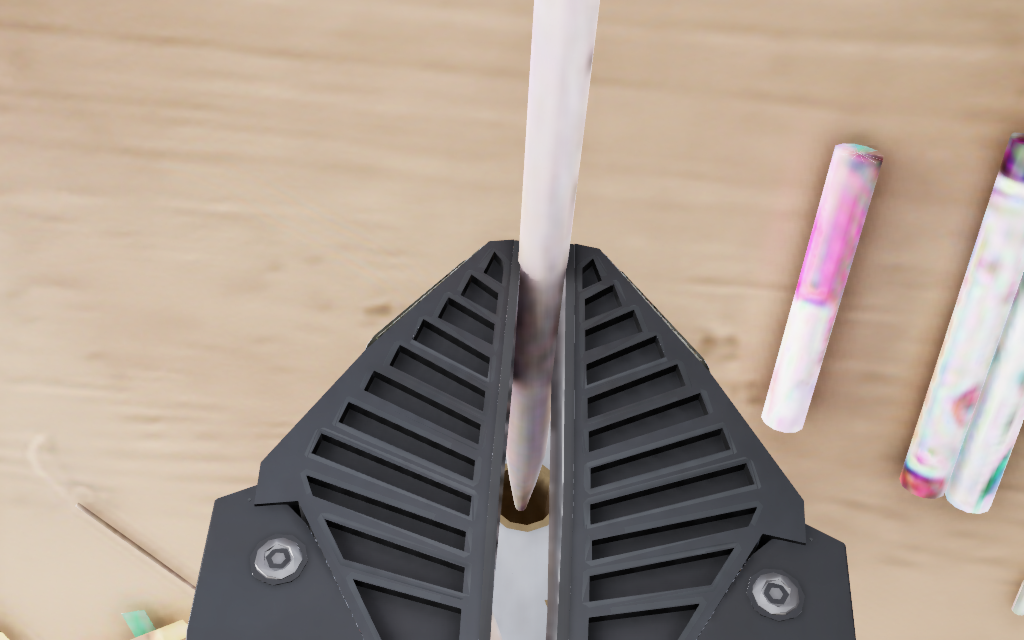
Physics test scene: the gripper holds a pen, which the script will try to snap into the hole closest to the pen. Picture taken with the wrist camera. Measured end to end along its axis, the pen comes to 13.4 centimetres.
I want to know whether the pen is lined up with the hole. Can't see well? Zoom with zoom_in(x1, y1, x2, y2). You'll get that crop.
zoom_in(440, 420, 610, 590)
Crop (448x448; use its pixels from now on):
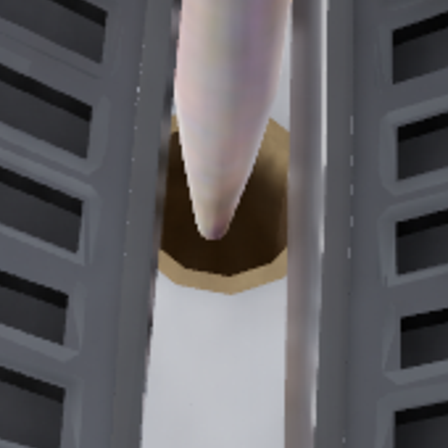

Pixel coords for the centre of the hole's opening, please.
(221, 197)

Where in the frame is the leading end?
(212, 226)

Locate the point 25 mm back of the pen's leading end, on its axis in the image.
(229, 51)

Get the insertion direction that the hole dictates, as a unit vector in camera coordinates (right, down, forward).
[-0.05, 0.58, 0.82]

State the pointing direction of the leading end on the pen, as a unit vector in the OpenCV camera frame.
[-0.03, 0.57, 0.82]

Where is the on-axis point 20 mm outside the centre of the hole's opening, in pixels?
(238, 58)

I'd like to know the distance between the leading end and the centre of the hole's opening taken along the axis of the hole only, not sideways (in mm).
0.3 mm

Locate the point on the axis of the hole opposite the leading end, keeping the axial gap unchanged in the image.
(221, 195)

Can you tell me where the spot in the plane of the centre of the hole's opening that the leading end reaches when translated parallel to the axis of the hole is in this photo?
(212, 227)

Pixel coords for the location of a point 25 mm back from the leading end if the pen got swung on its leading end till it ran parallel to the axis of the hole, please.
(233, 50)

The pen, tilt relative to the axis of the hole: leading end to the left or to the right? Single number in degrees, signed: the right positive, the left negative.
+1

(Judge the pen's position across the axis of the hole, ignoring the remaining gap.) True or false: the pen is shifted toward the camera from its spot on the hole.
True

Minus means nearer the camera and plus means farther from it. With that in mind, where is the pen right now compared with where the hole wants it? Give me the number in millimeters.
-2.4 mm

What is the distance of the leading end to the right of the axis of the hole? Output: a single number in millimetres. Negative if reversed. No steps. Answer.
-0.4
